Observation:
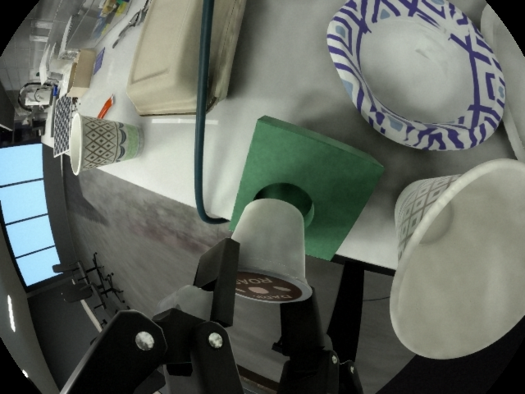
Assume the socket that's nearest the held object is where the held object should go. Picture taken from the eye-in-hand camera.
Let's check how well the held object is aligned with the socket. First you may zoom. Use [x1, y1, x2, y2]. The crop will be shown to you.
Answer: [180, 160, 380, 360]
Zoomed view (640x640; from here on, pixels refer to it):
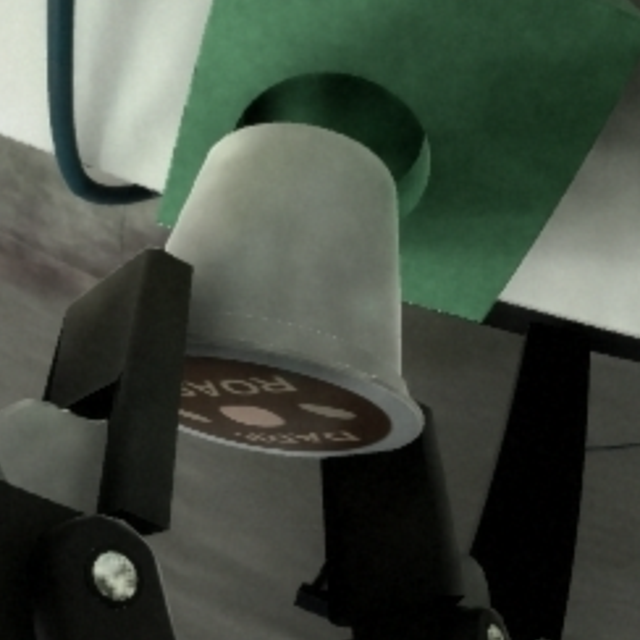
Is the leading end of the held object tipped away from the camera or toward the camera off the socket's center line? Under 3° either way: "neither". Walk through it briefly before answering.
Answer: Leading end at (299, 189)
30 mm back along its center line: (270, 331)
If it were straight, that would be at (277, 297)
The difference has a component of 42.4 px away from the camera
At about 4.4 px/mm, that's 42.4 / 4.4 = 9.6 mm
Its tail end leans asin(9.6 / 30) = 19° that way, so its leading end points toward the camera
Answer: Toward
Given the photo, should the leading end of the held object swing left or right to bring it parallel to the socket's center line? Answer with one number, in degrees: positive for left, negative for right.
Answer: 1
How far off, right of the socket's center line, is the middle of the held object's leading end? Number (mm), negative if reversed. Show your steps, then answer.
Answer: Leading end at (299, 189), socket at (329, 164)
Gap along the axis ≈ 15.5 mm
Pushed straight in, it lands at (307, 148)
Its miss has a component of 24.6 px left
Scale that way ≈ 4.75 px/mm
Offset = 24.6 / 4.75 = 5.2 mm
Answer: -5.2
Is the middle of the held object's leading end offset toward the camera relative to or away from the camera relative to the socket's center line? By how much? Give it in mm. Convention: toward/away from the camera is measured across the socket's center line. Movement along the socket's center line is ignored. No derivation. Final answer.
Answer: Toward, 3.1 mm
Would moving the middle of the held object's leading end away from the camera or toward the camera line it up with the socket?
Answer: Away
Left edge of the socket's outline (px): (230, 148)
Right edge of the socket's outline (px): (428, 179)
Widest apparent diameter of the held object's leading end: 195 px
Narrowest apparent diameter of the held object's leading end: 118 px
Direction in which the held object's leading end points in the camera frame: [0.18, -0.71, 0.68]
